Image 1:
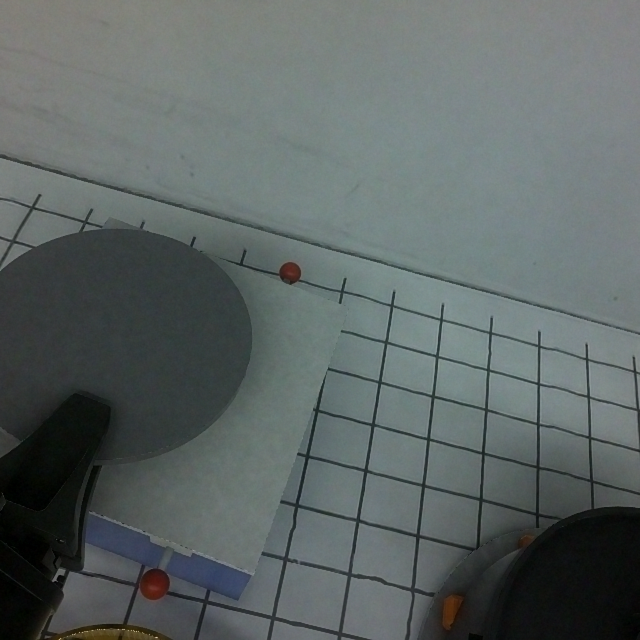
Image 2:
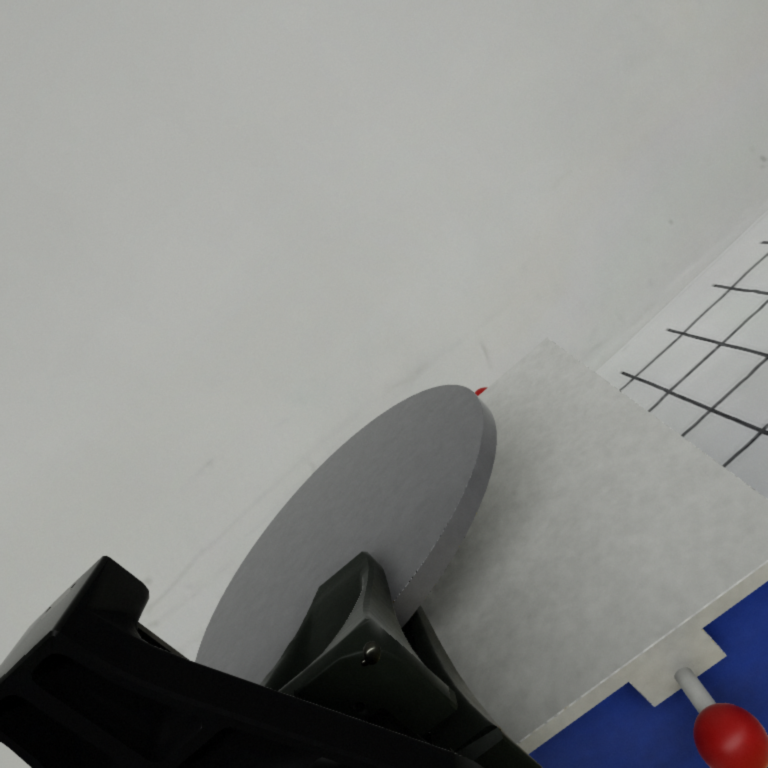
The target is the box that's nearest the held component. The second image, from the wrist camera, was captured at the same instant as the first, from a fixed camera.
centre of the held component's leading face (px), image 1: (115, 337)
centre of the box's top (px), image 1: (172, 372)
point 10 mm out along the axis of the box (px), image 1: (172, 365)
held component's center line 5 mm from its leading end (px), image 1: (114, 332)
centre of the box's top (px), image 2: (459, 537)
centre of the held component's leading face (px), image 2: (344, 539)
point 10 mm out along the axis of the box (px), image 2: (444, 522)
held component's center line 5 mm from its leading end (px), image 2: (335, 531)
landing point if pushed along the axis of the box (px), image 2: (409, 596)
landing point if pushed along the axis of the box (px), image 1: (119, 368)

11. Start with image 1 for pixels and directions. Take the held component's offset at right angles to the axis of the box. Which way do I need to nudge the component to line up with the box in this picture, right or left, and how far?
Right, 30.8 mm

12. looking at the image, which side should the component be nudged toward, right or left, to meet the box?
right

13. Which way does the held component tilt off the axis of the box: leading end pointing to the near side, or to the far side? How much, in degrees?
near side, 4°

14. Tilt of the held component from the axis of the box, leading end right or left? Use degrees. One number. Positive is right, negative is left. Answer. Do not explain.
0

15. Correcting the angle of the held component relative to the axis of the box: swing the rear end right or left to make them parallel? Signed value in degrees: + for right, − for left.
0
